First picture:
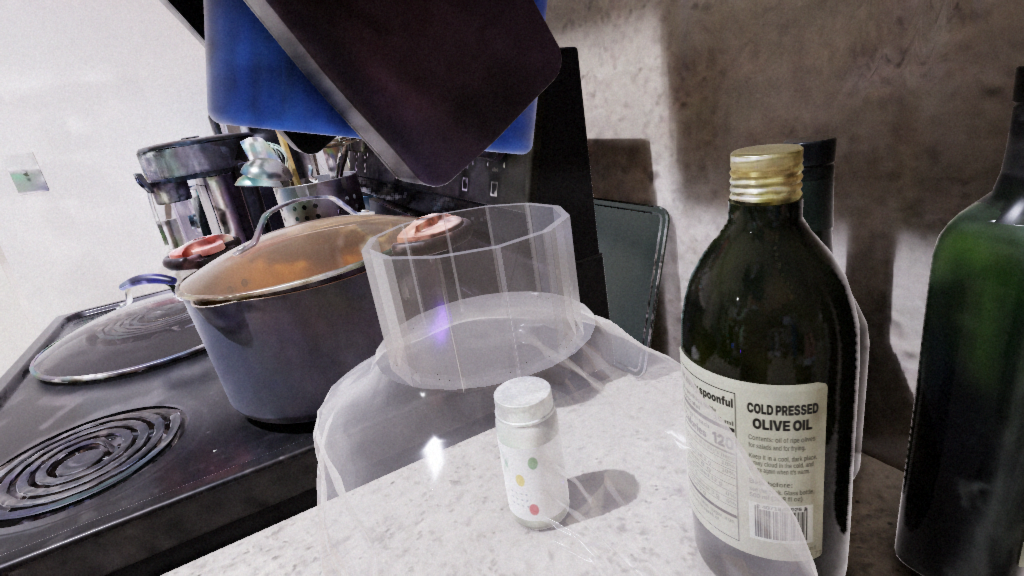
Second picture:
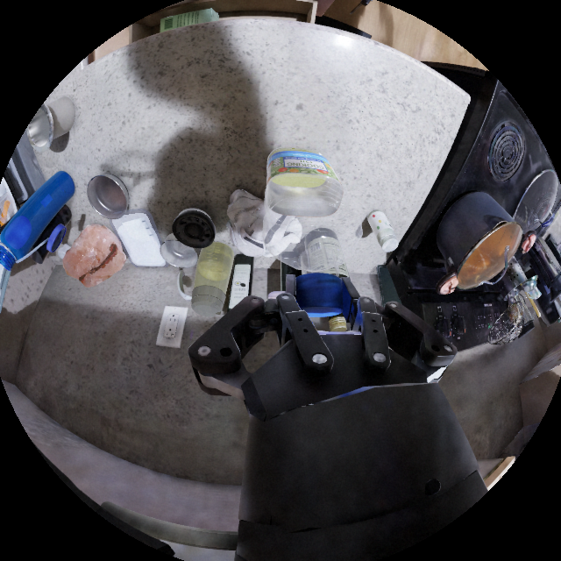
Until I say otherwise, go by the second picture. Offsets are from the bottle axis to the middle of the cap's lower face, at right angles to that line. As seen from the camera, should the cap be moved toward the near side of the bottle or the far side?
far
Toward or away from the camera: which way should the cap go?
Away from the camera
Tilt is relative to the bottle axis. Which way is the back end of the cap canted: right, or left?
It's canted left.
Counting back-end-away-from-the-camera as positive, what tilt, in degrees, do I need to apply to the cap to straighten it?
-14 degrees
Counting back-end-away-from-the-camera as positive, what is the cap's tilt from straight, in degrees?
14 degrees
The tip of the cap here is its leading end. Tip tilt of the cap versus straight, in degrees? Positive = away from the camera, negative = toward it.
-14°
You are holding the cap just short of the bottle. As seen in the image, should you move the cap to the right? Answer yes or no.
Yes
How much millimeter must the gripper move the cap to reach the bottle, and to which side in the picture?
4.6 mm to the right
